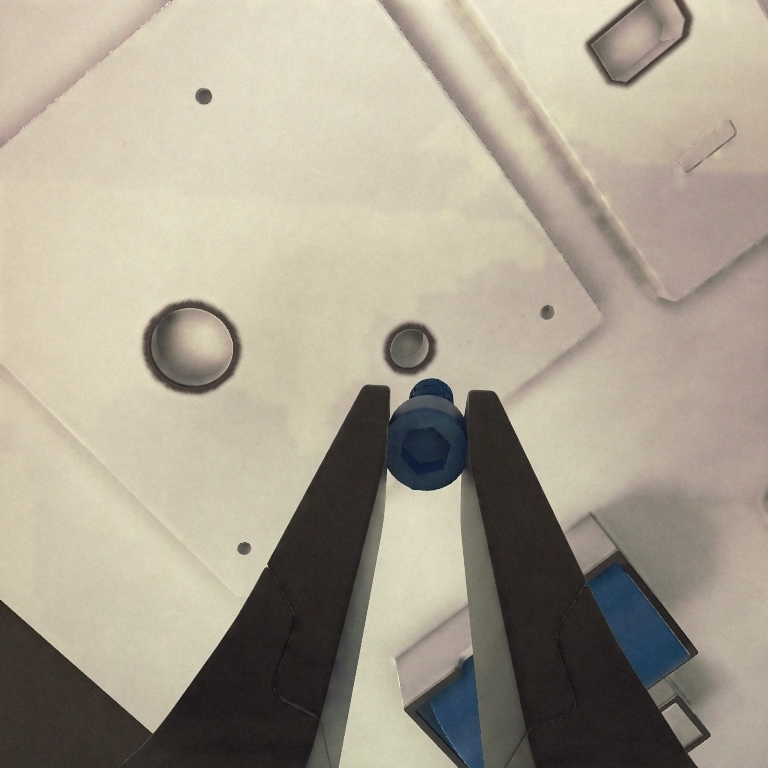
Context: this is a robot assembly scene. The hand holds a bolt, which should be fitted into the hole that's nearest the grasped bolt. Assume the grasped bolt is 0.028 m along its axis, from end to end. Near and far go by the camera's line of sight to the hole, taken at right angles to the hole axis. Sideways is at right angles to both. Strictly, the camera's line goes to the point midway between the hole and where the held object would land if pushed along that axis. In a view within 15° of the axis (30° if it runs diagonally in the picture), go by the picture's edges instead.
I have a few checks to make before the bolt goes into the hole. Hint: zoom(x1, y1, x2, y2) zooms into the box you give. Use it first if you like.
zoom(310, 280, 510, 480)
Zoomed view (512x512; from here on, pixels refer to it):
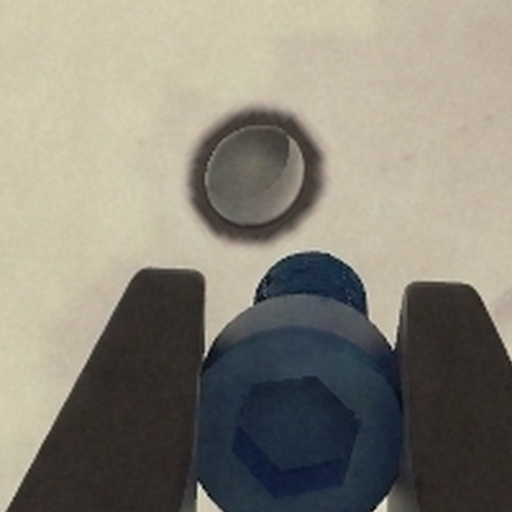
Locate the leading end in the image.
(311, 305)
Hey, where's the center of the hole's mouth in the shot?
(256, 177)
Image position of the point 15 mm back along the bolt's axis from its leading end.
(304, 368)
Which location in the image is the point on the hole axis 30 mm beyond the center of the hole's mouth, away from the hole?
(309, 271)
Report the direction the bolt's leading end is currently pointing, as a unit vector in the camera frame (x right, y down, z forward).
[0.08, -0.24, 0.97]
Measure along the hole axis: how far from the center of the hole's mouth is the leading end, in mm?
43.9 mm
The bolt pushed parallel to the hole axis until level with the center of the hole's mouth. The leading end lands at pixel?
(232, 159)
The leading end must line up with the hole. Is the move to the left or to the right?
Right
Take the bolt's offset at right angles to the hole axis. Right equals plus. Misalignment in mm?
-1.1 mm
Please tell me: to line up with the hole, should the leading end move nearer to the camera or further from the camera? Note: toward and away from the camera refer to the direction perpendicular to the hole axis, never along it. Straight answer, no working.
Further
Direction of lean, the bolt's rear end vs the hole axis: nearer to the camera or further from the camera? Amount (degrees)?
7° nearer
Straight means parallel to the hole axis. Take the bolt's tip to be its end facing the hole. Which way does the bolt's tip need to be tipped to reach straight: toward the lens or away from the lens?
Toward the lens, by 7°.
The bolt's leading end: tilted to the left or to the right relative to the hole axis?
Right
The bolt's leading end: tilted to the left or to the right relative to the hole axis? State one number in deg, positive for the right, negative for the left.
+8
